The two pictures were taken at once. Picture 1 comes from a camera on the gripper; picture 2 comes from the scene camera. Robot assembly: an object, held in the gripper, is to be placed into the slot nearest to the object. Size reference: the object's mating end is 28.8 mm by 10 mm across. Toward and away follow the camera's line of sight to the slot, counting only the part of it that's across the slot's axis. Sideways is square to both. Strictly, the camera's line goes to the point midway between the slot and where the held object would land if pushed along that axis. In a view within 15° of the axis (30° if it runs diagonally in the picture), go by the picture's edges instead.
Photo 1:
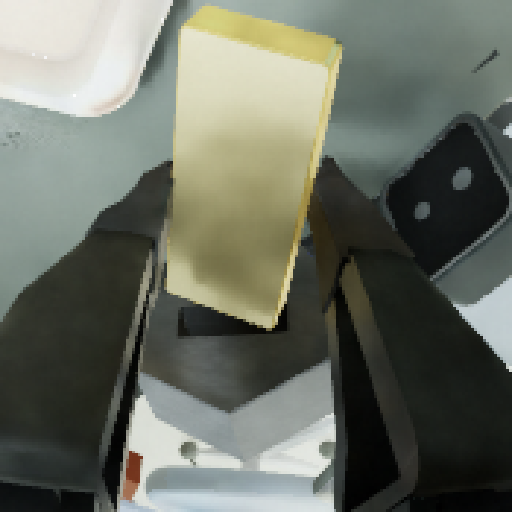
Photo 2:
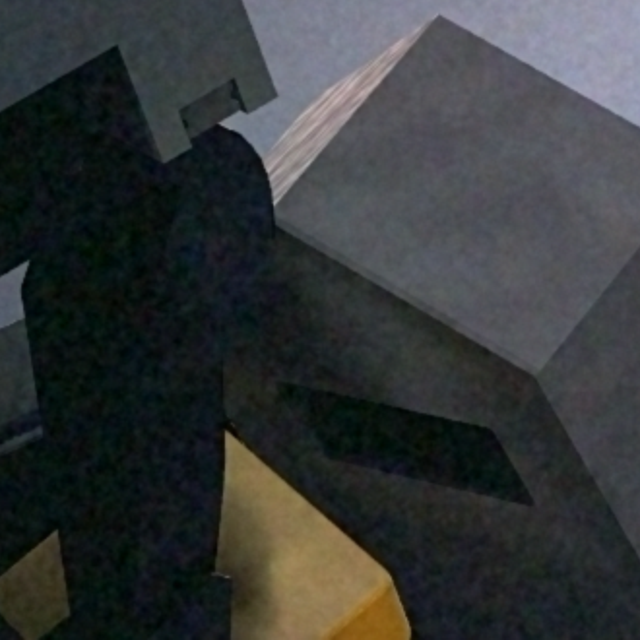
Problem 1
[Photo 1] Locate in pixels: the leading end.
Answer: (225, 297)
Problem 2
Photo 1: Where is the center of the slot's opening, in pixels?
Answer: (232, 319)
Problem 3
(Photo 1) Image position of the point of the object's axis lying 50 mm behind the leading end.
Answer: (247, 148)
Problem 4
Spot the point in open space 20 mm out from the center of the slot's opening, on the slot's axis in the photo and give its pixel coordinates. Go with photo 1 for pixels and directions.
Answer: (219, 271)
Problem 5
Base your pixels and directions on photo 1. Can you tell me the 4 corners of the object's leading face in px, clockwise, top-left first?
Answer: (181, 265), (285, 301), (272, 330), (165, 291)
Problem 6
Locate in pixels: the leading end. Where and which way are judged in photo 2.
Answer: (309, 520)
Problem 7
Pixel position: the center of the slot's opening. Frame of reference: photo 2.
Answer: (402, 442)
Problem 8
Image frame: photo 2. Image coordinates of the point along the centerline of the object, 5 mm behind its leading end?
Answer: (269, 554)
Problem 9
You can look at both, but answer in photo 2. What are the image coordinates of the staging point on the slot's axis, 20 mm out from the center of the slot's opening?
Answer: (279, 594)
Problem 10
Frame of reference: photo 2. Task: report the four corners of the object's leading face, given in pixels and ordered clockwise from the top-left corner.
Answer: (202, 407), (397, 577), (419, 635), (226, 466)
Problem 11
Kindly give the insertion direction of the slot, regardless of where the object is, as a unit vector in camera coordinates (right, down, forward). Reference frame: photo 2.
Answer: [0.55, -0.68, 0.48]
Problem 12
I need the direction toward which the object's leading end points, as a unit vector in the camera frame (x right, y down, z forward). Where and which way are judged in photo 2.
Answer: [0.73, -0.61, 0.31]
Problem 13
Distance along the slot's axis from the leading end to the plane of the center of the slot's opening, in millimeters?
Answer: 13 mm
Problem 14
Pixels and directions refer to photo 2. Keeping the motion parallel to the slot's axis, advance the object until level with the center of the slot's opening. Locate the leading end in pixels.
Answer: (389, 423)
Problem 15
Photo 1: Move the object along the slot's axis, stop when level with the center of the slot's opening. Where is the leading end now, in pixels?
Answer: (233, 327)
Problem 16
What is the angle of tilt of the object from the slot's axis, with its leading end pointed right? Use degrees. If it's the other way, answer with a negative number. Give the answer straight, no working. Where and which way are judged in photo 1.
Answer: -14
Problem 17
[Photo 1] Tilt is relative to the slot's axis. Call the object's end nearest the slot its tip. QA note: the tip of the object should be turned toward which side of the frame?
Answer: Right
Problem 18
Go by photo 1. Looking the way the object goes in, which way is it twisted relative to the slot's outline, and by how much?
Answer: Clockwise, 19°
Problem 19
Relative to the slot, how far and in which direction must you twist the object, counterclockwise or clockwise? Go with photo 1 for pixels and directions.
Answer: Twist it 19° counterclockwise.
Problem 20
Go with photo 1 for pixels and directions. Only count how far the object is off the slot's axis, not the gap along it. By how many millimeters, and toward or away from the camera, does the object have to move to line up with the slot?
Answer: 3 mm away from the camera.
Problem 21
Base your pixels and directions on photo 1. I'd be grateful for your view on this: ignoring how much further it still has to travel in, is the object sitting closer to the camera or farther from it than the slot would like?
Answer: closer
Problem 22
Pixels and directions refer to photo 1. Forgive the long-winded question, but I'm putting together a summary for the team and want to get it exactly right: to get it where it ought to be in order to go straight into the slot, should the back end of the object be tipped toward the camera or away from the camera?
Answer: Away
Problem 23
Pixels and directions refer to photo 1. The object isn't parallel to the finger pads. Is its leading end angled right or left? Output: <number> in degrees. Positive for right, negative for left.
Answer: 0
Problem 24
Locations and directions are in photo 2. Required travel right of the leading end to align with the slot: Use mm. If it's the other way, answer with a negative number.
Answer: +2
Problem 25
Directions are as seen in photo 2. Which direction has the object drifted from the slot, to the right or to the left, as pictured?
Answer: It has drifted to the left.
